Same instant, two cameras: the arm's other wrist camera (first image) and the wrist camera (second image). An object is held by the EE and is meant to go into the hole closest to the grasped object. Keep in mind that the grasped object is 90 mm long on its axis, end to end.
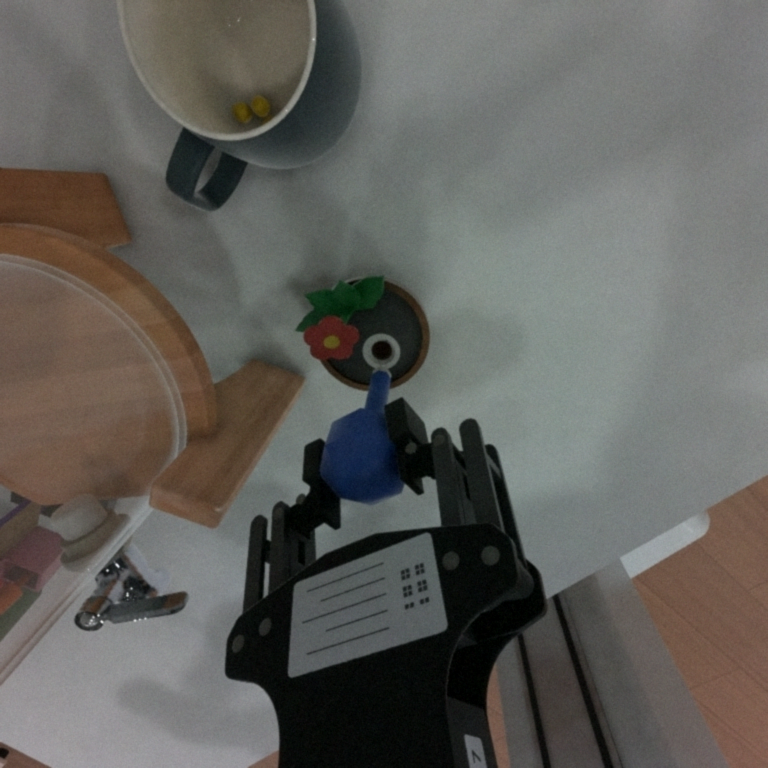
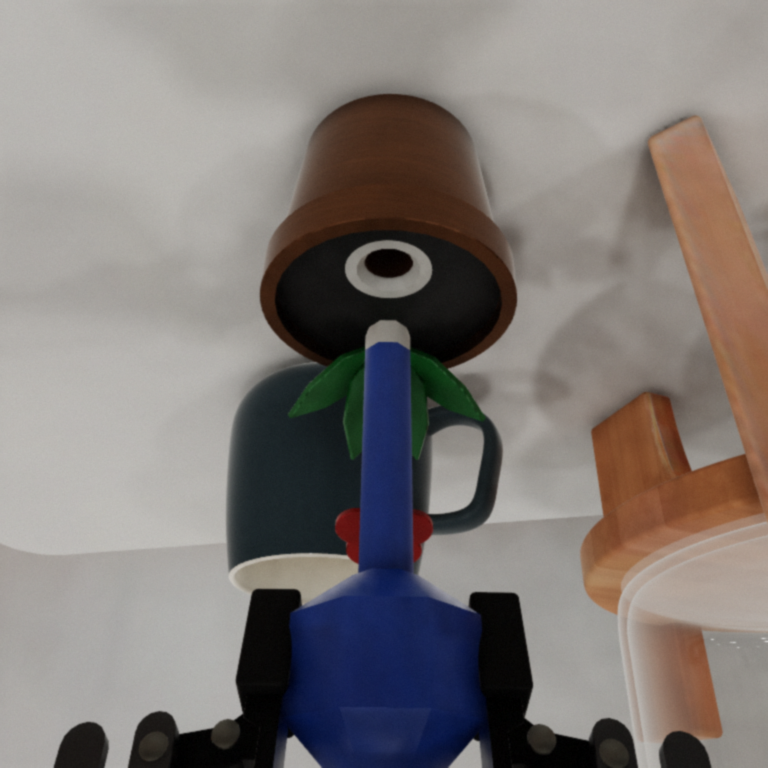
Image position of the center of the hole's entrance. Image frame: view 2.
[388, 270]
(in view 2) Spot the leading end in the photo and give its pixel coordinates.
[387, 331]
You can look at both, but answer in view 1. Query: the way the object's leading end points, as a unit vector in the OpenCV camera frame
[0.08, -0.45, 0.89]
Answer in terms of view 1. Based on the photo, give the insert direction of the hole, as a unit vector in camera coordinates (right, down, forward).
[0.09, -0.41, 0.91]
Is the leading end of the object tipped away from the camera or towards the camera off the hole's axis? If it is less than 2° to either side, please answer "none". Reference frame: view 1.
Towards
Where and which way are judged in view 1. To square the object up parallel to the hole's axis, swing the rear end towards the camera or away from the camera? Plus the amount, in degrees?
2° towards
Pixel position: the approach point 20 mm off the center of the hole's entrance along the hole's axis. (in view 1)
[377, 364]
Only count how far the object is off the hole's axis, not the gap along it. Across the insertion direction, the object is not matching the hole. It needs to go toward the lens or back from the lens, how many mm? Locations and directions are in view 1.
Toward the lens, 3.6 mm.
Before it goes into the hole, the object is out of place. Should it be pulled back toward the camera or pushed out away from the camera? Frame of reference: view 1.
Pulled back
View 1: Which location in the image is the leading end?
[381, 373]
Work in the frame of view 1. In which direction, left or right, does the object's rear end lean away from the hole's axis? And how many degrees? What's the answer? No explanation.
2° right
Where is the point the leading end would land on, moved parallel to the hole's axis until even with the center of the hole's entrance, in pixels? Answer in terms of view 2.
[389, 257]
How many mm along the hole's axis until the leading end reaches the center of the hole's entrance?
22.4 mm
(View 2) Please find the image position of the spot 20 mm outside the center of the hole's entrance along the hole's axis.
[387, 335]
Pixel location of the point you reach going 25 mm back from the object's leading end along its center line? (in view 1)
[377, 395]
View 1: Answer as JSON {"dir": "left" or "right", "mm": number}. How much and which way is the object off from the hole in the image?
{"dir": "right", "mm": 3.5}
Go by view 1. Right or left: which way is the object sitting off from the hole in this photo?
right
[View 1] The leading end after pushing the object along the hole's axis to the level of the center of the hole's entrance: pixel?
[385, 358]
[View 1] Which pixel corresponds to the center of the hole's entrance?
[381, 351]
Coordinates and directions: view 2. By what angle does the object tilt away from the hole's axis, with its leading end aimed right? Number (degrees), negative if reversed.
-1
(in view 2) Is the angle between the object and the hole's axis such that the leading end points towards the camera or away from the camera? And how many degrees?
3° away
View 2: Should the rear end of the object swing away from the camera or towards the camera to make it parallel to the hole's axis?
Away
